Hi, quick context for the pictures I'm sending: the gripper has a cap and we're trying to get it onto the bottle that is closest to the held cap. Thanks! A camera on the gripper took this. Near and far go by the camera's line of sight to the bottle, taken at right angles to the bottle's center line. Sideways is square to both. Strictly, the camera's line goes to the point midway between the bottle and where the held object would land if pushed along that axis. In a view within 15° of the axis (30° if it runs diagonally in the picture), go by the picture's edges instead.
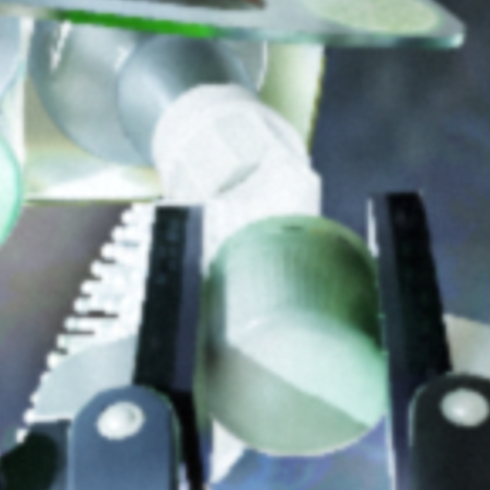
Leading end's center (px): (293, 282)
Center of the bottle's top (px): (260, 211)
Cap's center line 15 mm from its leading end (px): (295, 361)
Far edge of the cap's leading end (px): (332, 342)
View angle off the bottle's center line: 35 degrees
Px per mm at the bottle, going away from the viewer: 5.5
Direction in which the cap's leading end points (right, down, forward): [0.03, -0.44, 0.90]
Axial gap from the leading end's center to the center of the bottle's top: 16 mm
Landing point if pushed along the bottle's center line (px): (257, 227)
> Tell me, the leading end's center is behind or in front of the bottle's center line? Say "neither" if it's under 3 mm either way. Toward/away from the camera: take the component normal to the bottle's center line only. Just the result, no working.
neither
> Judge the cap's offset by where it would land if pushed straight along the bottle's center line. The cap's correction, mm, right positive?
2 mm
